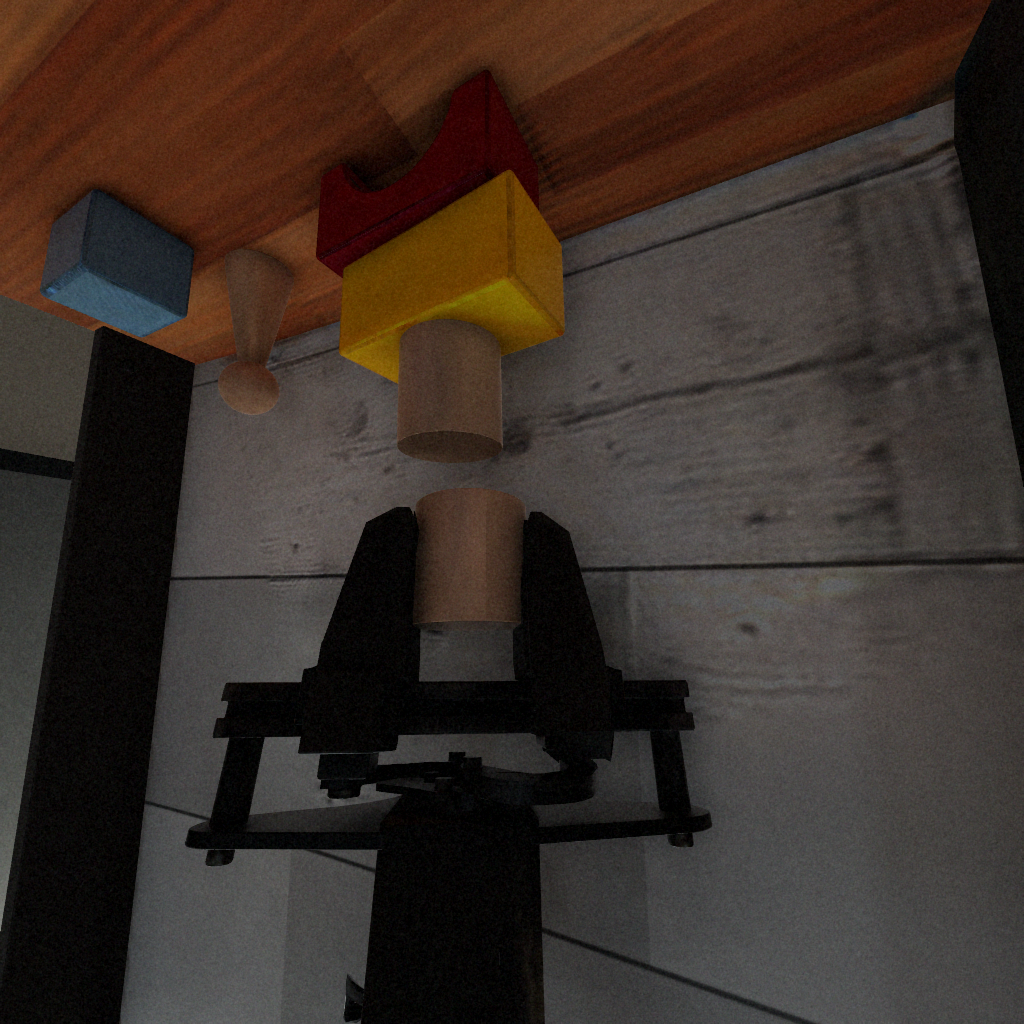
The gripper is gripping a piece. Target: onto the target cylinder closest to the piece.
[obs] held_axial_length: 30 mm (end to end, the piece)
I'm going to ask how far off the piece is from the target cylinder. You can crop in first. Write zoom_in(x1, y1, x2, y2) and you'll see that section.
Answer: zoom_in(320, 380, 600, 660)
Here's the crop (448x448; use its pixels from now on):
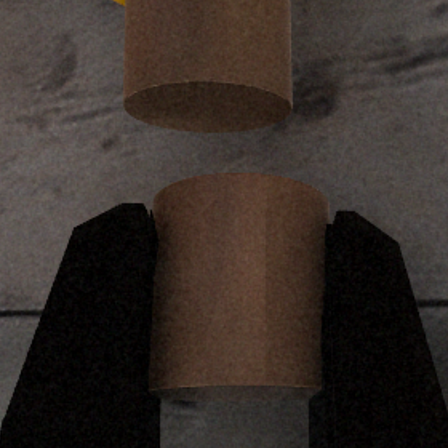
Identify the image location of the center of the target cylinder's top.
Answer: (208, 111)
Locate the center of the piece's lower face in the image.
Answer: (242, 205)
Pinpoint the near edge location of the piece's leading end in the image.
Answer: (244, 171)
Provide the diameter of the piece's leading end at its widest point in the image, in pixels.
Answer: 177 px
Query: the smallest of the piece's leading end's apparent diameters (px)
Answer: 60 px
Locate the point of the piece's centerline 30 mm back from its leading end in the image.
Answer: (238, 392)
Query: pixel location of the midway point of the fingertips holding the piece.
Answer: (242, 237)
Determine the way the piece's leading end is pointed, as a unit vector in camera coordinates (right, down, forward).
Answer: [-0.02, -0.94, 0.33]
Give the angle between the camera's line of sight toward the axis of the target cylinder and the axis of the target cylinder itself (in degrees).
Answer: 73°
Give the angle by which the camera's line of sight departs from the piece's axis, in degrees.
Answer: 70°
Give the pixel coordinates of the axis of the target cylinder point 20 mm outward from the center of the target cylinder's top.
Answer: (207, 227)
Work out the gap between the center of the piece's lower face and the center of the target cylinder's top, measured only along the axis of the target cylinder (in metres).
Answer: 0.0167 m
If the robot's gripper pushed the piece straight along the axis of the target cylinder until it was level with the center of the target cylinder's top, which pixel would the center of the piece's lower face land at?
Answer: (242, 107)
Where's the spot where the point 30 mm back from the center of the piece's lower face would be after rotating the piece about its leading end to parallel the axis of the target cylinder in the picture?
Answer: (241, 392)
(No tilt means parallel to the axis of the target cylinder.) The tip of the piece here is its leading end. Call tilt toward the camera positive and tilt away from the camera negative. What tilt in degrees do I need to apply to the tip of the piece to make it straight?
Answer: +10°
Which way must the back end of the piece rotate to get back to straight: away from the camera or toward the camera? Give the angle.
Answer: Away from the camera, 10°
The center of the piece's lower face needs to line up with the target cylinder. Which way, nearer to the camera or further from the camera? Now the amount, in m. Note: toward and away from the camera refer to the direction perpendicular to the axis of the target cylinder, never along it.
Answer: Further, 0.0024 m
